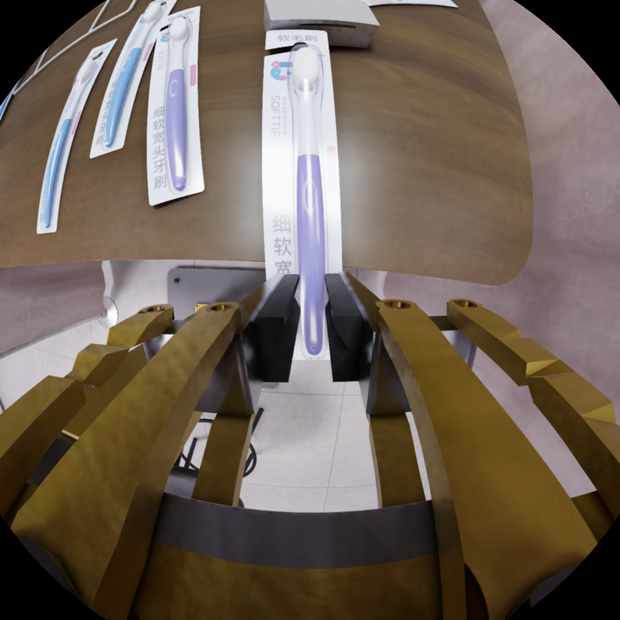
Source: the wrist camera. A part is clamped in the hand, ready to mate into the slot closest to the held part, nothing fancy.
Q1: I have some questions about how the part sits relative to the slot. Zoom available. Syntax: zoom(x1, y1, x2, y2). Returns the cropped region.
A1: zoom(200, 0, 420, 220)
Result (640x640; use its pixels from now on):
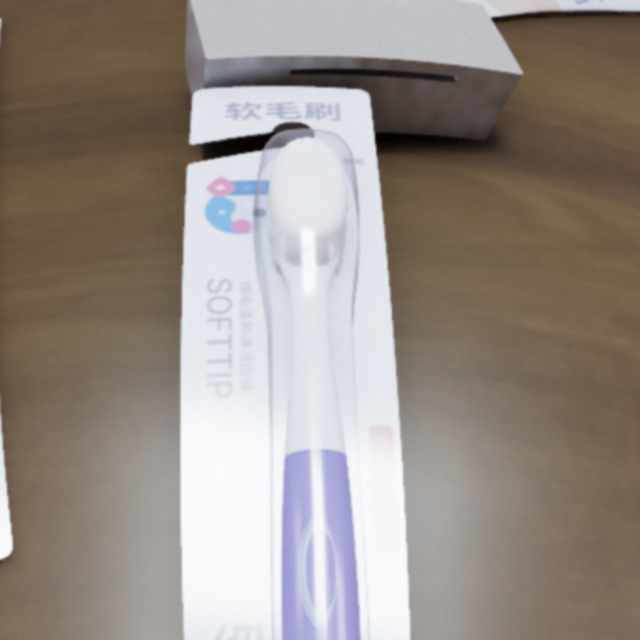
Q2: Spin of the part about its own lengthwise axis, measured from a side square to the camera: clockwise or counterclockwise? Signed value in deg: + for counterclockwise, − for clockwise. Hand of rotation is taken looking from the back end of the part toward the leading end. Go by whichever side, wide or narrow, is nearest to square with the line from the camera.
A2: -3
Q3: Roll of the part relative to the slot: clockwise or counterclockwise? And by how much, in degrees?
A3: Counterclockwise, 5 degrees
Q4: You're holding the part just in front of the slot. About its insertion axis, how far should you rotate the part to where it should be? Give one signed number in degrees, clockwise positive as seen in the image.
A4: +5°
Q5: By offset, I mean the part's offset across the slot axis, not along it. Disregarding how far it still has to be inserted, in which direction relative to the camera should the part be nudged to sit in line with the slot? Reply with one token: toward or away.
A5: away
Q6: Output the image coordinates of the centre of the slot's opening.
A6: (376, 73)
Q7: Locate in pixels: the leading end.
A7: (281, 87)
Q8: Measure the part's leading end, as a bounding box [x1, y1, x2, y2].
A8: [194, 85, 366, 91]
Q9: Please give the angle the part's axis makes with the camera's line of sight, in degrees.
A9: 40 degrees
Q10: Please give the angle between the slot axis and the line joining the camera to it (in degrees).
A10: 41 degrees
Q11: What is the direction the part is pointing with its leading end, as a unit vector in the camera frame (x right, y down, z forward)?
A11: [-0.04, -0.97, -0.23]
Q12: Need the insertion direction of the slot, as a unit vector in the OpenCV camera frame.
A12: [-0.19, -0.96, -0.20]
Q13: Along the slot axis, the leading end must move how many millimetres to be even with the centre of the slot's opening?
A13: 3.7 mm
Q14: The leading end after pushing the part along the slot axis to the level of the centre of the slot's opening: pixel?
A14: (278, 79)
